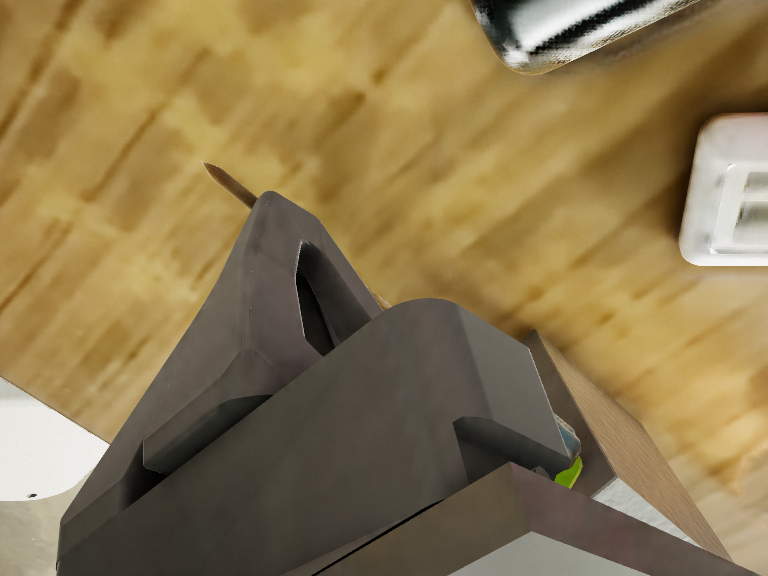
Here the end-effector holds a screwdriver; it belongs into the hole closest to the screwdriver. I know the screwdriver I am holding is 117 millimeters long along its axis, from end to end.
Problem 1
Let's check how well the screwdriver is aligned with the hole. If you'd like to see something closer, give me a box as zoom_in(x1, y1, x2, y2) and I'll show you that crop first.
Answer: zoom_in(480, 380, 650, 550)
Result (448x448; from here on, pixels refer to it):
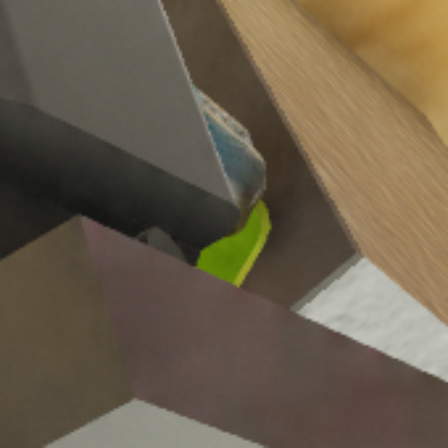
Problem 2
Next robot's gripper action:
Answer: Swing the screwdriver's back end 4° farther from the camera, pivoting on its leading end. Shift the screwdriver 0.7 cm down in the image. Then guide it straight in.
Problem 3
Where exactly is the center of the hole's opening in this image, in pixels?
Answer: (181, 254)
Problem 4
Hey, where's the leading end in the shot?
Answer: (226, 201)
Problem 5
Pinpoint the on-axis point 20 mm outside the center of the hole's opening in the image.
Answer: (43, 143)
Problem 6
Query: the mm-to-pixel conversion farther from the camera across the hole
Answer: 6.5
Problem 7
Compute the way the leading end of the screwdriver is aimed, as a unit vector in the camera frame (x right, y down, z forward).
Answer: [0.71, 0.58, 0.41]
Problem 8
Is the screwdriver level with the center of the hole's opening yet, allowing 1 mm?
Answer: yes
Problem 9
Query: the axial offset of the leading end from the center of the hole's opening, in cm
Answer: 0.1
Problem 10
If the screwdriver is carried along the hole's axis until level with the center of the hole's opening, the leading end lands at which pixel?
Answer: (229, 204)
